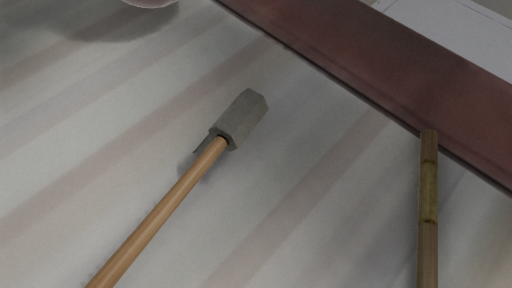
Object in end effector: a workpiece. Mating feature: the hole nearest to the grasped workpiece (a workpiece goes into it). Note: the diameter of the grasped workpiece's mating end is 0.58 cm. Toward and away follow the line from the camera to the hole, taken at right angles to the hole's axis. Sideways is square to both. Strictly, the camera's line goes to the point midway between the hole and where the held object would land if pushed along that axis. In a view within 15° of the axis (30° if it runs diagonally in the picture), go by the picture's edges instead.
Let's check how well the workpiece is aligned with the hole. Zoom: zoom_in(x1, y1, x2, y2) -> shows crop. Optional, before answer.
zoom_in(160, 100, 260, 200)
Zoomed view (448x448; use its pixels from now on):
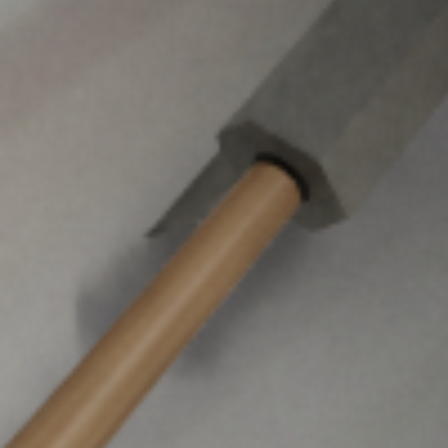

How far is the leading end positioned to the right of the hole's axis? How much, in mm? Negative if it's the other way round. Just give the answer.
0.0

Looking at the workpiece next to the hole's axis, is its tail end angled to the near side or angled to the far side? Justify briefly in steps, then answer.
If it were straight, the workpiece would be seen about 64° from end-on
It's seen about 60° from end-on
Its tail end leans 64 - 60 = 4° to the near side, so its leading end points to the far side
Answer: near side

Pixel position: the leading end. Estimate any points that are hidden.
(278, 183)

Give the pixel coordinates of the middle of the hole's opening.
(281, 178)

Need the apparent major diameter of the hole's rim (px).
70

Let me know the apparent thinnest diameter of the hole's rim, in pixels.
31

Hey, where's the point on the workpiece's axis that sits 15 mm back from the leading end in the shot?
(181, 297)

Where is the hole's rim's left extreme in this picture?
(254, 155)

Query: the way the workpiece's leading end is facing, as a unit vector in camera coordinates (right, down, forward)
[0.51, -0.67, 0.54]

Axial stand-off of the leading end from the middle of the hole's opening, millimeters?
1.4 mm

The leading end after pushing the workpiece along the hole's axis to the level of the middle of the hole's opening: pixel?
(286, 172)
